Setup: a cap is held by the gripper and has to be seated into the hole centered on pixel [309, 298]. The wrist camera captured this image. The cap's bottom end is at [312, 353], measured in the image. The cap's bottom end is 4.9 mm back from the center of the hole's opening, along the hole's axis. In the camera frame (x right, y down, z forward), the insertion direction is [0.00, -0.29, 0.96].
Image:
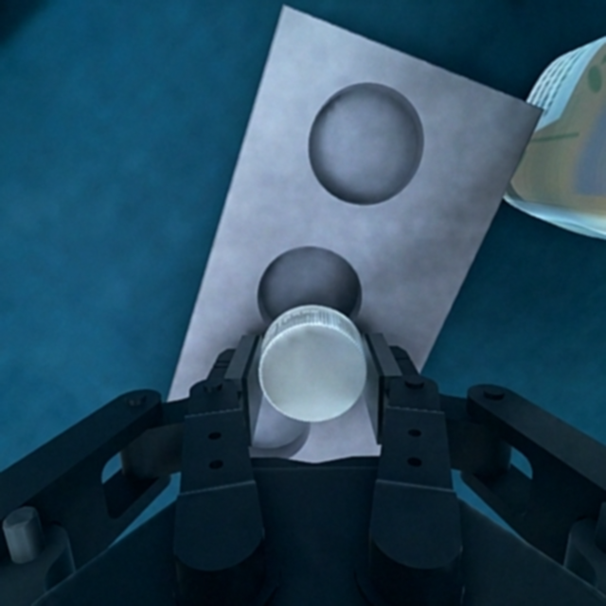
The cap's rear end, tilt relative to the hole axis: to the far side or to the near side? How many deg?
near side, 1°
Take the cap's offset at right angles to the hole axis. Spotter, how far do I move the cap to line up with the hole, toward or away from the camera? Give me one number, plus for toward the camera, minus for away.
+19.5 mm
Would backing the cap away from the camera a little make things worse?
Yes
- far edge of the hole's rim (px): [311, 346]
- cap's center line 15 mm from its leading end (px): [312, 371]
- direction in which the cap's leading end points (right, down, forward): [0.02, -0.28, 0.96]
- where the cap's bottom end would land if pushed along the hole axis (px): [312, 348]
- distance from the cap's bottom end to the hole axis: 19.5 mm
